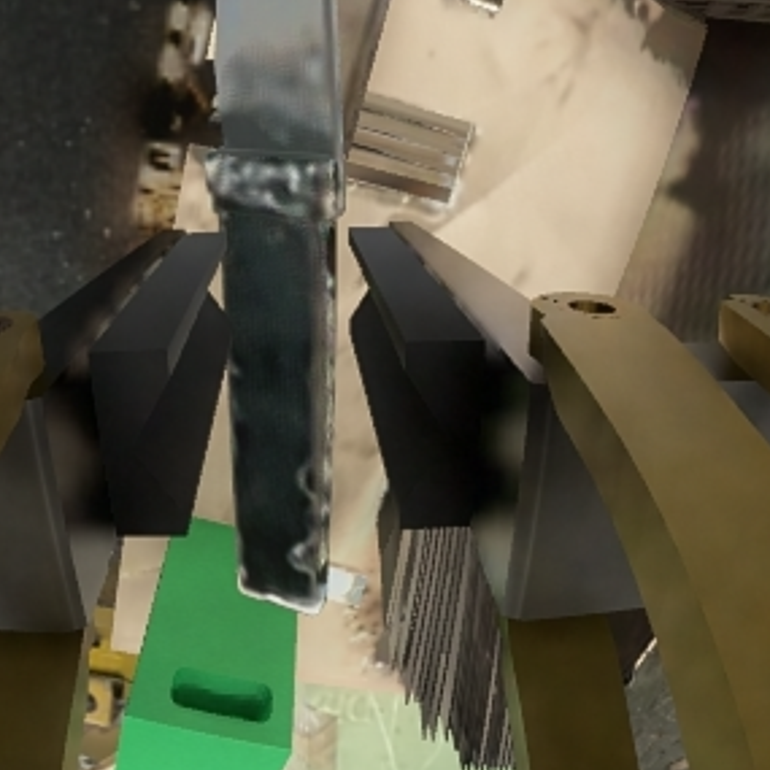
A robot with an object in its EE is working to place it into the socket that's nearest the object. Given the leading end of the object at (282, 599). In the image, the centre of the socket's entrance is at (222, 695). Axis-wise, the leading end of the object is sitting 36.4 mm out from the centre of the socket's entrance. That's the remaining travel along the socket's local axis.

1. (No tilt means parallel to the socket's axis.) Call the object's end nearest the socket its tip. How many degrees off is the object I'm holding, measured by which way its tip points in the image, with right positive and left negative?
15°
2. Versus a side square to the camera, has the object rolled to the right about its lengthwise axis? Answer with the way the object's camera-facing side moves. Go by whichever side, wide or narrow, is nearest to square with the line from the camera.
no
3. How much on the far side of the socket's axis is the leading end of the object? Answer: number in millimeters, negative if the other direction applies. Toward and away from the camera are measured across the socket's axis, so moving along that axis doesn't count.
5
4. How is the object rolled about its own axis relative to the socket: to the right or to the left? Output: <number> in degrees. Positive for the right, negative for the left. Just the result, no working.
-24
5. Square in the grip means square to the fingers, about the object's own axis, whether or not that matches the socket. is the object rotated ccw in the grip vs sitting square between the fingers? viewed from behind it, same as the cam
no
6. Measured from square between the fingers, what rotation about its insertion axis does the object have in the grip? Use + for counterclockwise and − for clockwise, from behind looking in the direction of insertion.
-26°
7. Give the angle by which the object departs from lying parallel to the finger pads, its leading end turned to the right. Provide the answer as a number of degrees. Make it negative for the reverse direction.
-1
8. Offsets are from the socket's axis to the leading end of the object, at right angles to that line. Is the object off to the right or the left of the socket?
It's off to the right.
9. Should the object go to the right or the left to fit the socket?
It should go to the left.
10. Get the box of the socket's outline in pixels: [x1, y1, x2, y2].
[170, 667, 272, 722]
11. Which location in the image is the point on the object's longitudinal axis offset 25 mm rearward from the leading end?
(281, 515)
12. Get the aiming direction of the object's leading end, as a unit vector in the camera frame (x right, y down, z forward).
[0.02, 0.88, 0.47]
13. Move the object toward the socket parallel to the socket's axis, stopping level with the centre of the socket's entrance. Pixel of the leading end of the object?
(249, 689)
